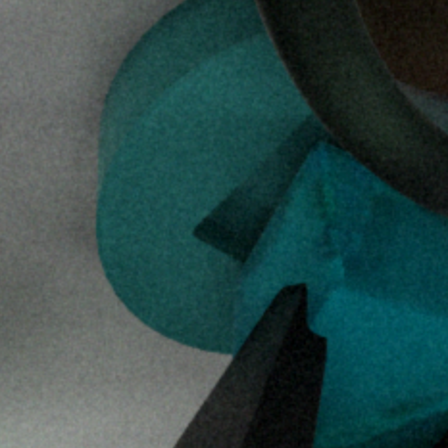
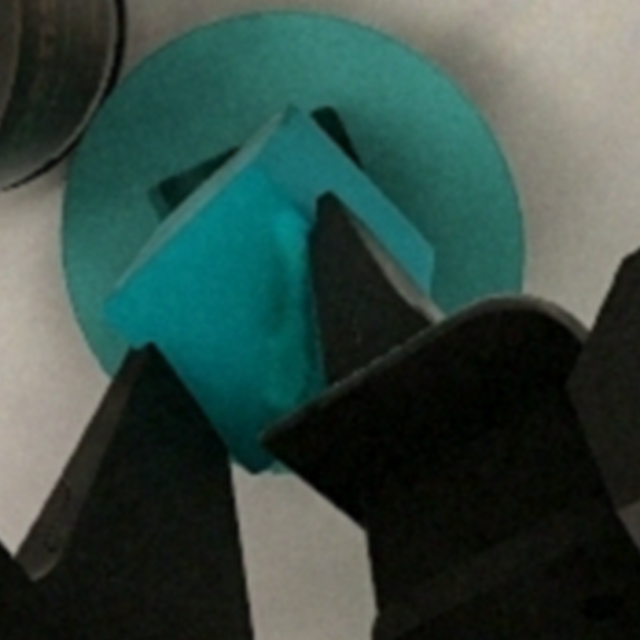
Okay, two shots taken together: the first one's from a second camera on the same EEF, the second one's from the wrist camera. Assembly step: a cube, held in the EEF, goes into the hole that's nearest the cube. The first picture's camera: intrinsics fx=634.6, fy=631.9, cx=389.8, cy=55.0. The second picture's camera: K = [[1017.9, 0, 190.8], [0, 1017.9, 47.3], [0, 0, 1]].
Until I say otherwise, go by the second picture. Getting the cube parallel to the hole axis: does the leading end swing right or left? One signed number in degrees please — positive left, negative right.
+7
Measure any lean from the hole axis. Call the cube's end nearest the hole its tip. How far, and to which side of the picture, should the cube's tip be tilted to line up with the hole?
7° to the left
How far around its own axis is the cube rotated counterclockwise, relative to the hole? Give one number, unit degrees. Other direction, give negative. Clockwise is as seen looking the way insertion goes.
+18
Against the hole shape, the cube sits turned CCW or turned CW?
CCW
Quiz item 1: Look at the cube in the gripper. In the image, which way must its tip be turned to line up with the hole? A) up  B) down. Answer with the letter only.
B
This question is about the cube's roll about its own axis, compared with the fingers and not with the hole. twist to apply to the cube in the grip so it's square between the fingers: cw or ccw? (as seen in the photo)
cw
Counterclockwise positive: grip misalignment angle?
+6°
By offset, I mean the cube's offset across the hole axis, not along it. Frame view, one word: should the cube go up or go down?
down
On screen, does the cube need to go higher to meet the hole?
No
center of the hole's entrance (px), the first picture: (321, 208)
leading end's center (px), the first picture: (349, 239)
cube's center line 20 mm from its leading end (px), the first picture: (364, 305)
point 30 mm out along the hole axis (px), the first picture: (364, 308)
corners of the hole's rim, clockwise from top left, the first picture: (184, 230), (331, 94), (440, 189), (314, 303)
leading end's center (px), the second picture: (294, 238)
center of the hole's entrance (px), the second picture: (282, 243)
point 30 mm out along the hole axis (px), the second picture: (263, 278)
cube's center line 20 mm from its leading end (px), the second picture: (270, 275)
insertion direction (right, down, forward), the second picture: [0.20, -0.01, 0.98]
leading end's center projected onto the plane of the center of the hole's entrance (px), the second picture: (298, 229)
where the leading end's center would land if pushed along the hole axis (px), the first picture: (337, 213)
